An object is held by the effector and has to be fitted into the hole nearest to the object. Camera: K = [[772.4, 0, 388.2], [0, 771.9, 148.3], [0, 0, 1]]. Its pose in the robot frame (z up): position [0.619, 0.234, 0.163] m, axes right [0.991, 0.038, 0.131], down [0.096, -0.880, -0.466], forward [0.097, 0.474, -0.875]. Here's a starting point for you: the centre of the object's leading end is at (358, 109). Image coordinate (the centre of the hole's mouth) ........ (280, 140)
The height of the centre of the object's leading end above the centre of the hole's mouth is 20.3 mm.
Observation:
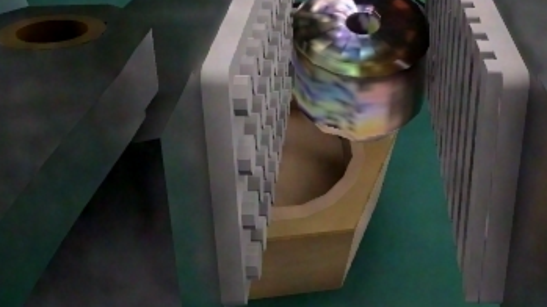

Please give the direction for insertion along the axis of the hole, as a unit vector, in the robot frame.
[0.00, 0.00, -1.00]
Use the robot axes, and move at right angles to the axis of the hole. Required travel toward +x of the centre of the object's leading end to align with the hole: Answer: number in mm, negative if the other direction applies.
-11.7
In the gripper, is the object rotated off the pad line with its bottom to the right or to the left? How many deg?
left, 1.4 degrees
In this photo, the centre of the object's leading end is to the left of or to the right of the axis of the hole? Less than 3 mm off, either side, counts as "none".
right
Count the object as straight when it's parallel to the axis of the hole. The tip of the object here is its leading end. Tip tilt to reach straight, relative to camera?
12.1° away from the camera.
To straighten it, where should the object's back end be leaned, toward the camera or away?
It should be leaned toward the camera.
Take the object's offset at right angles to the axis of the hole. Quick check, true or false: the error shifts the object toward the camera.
True
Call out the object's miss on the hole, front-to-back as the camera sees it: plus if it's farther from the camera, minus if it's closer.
-4.6 mm
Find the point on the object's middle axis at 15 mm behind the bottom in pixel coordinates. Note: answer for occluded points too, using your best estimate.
(362, 32)
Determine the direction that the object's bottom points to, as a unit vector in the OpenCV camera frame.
[-0.06, 0.65, 0.76]
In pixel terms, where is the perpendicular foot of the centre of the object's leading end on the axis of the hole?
(281, 75)
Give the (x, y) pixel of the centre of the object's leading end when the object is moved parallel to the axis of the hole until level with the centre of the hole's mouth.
(346, 170)
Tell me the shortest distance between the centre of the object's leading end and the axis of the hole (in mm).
12.6 mm
